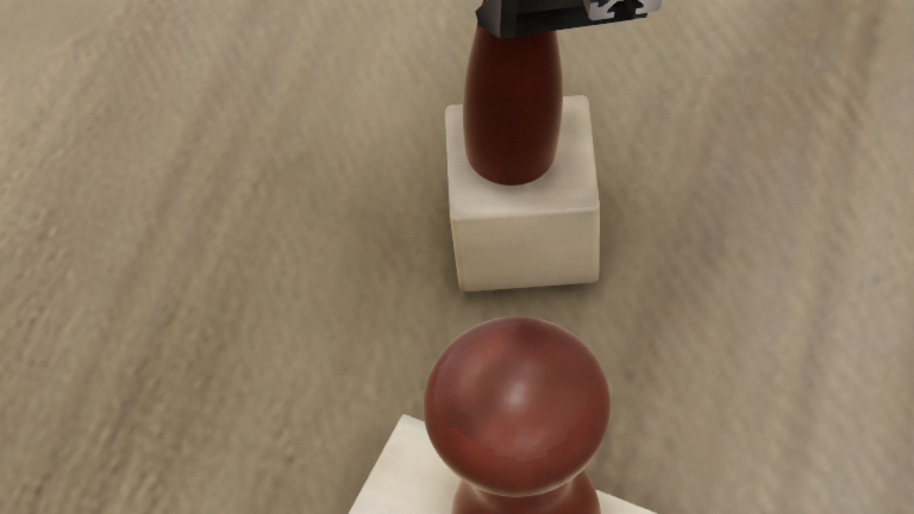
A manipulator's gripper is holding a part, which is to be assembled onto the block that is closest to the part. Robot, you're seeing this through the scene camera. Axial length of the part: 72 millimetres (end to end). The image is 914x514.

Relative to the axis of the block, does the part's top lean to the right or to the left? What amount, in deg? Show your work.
Leading end at (510, 151)
30 mm back along its center line: (515, 50)
If it were straight, that would be at (503, 53)
The difference has a component of 12.0 px to the right
At about 5.46 px/mm, that's 12.0 / 5.46 = 2.2 mm
Its top leans asin(2.2 / 30) = 4° that way, so its leading end points to the left
Answer: right, 4 deg

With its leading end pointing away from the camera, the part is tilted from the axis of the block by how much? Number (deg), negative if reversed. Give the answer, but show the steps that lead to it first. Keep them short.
If it were straight, the part would be seen about 37° from end-on
It's seen about 38° from end-on
Its top leans 38 - 37 = 1° further from the camera, so its leading end points nearer to the camera
Answer: -1

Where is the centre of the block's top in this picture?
(520, 152)

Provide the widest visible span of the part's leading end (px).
91 px

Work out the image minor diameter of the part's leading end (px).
71 px

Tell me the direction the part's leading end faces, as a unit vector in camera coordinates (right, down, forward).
[0.00, 0.57, 0.82]

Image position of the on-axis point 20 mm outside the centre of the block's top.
(516, 89)

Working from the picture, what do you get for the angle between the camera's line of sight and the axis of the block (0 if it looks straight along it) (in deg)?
37 deg

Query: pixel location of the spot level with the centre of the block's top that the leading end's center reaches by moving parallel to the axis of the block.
(510, 156)
